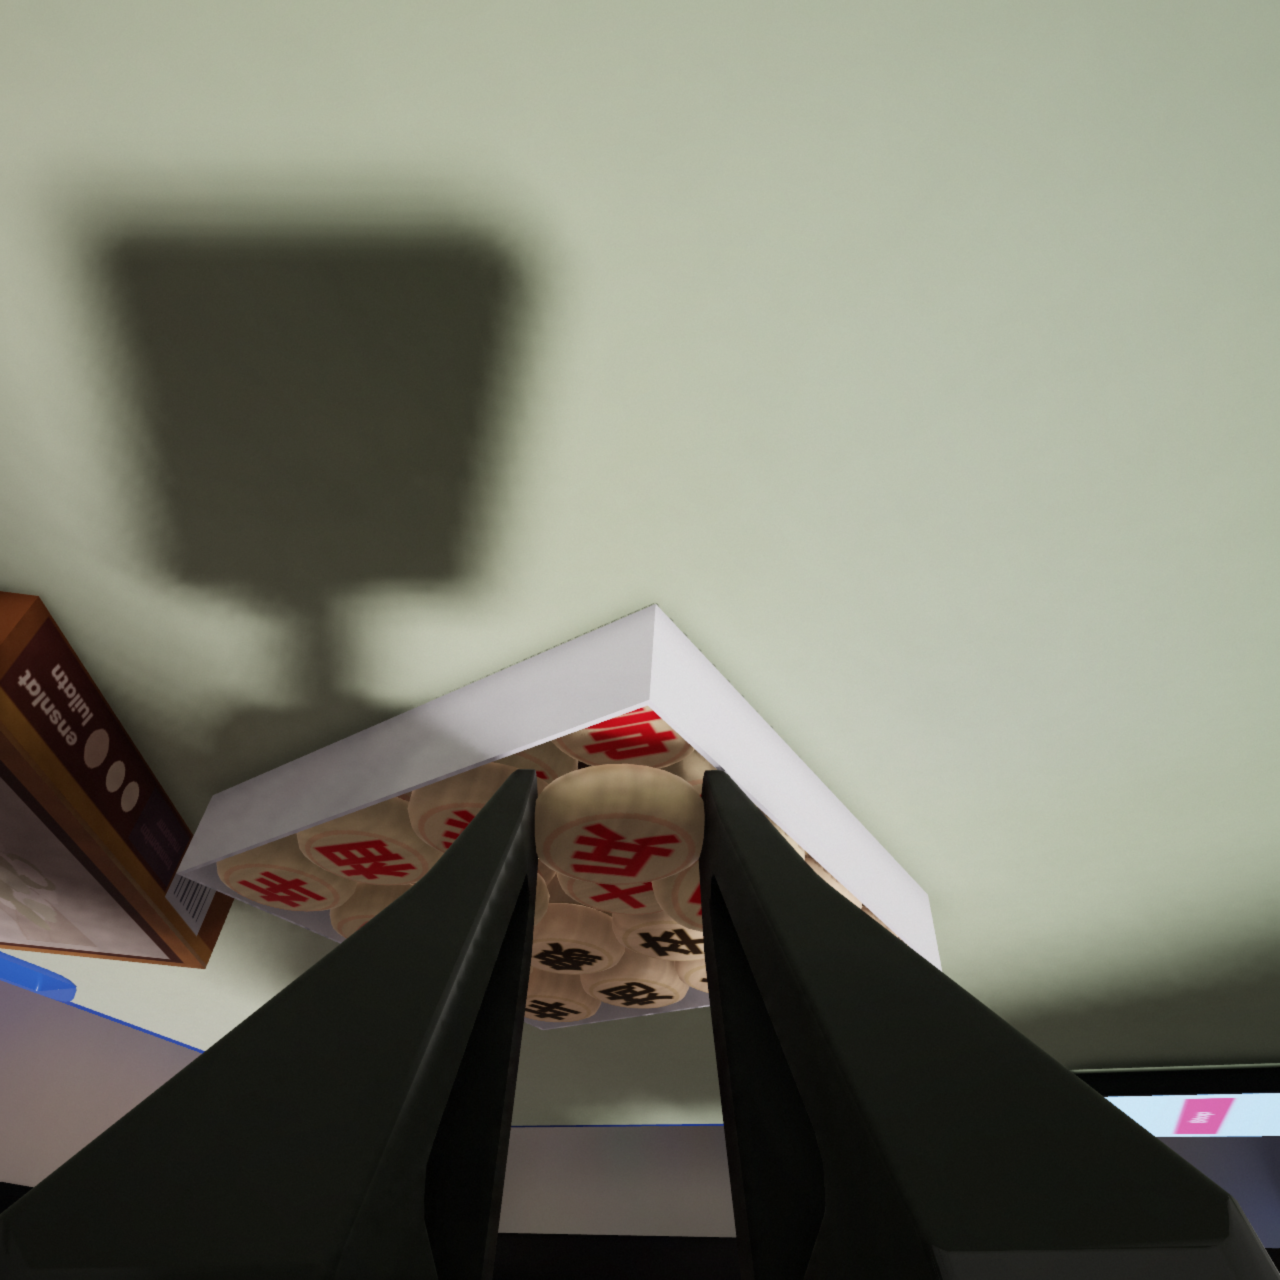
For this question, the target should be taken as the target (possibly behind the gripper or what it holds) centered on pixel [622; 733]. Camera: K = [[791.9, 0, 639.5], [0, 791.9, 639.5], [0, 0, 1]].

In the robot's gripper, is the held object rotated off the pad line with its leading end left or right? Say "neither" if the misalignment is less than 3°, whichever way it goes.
neither
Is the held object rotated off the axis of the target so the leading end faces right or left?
left
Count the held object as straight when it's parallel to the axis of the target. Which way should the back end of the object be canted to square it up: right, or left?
It should be canted left.
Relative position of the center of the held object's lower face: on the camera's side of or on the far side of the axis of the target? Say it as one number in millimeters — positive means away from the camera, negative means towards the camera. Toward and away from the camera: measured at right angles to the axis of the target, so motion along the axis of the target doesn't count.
4
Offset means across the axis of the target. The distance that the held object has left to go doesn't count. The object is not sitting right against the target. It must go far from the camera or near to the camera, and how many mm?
Near to the camera, by 4 mm.
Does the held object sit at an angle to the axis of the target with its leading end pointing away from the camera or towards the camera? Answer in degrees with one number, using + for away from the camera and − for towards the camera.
1.0
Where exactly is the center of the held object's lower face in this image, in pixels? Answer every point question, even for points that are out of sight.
x=619, y=803
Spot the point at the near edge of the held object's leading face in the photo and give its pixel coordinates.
x=623, y=756
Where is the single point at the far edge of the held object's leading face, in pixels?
x=615, y=843
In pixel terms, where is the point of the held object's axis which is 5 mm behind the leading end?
x=619, y=833
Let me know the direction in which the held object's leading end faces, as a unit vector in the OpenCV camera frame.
[-0.02, -0.74, 0.67]
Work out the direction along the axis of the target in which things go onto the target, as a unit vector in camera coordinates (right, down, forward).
[0.06, -0.75, 0.66]
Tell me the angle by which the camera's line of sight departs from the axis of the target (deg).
55.7°
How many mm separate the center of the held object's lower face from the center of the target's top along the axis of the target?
10 mm
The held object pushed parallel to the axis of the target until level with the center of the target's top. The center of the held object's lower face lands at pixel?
x=624, y=749
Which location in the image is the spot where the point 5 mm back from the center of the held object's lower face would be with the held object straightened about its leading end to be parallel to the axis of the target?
x=616, y=833
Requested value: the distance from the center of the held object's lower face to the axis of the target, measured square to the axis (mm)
4 mm
